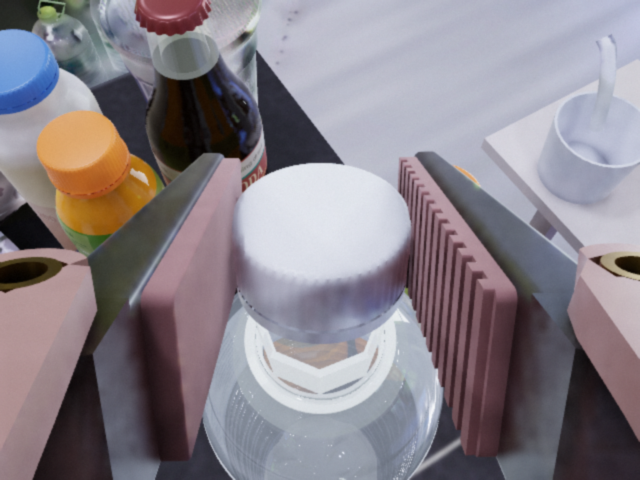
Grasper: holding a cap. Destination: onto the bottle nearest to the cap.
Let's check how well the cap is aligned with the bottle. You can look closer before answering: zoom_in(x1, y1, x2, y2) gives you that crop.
zoom_in(170, 160, 450, 440)
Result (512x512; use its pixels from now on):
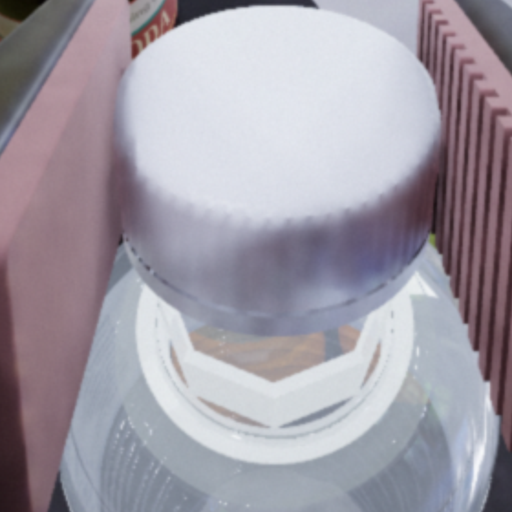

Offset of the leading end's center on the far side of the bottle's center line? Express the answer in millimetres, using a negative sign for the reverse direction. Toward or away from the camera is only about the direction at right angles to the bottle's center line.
4.2

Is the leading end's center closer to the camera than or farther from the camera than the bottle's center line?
farther

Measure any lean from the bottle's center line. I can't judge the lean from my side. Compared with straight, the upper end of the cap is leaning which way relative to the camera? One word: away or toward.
away

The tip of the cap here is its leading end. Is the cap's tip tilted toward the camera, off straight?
Yes.

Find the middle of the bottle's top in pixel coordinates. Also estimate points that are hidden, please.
(274, 275)

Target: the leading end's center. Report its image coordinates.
(276, 212)

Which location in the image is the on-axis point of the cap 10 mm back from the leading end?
(276, 137)

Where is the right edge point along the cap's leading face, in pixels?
(429, 211)

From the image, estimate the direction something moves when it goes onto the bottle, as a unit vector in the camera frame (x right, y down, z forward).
[0.00, 0.48, 0.88]

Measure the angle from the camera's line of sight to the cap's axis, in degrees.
44

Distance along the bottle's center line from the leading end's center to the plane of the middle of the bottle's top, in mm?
6.0 mm

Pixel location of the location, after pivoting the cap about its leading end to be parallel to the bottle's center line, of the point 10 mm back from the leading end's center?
(275, 164)

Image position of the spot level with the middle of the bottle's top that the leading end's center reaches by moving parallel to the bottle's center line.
(276, 237)
